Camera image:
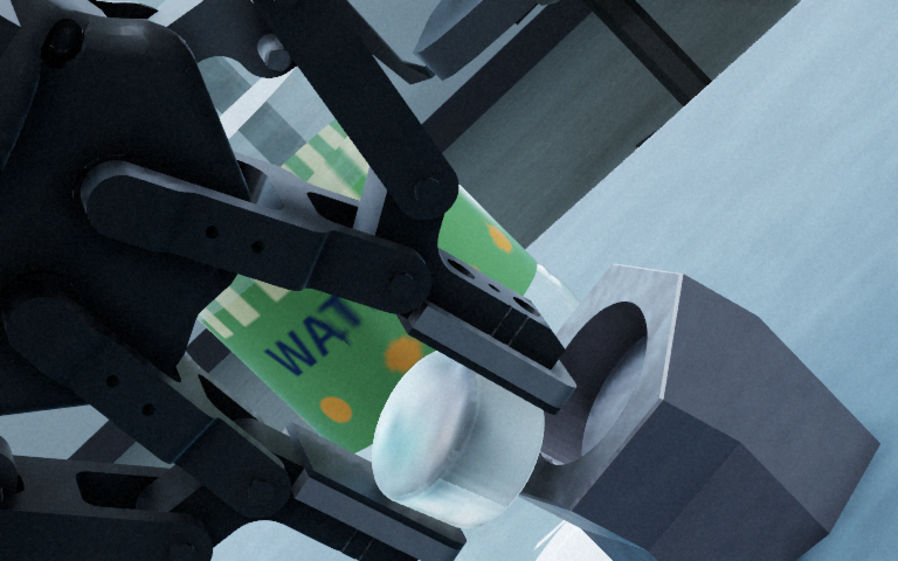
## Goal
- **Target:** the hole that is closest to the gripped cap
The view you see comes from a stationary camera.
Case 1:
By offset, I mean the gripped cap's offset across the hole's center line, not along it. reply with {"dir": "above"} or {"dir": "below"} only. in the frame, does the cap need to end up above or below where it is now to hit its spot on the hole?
{"dir": "above"}

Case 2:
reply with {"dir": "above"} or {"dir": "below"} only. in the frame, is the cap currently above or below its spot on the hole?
{"dir": "below"}

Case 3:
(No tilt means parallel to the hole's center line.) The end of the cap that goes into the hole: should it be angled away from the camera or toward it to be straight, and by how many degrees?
Toward the camera, 8°

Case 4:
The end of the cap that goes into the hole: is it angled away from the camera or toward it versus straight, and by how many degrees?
Away from the camera, 8°

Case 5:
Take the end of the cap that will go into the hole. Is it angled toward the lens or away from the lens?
Away from the lens
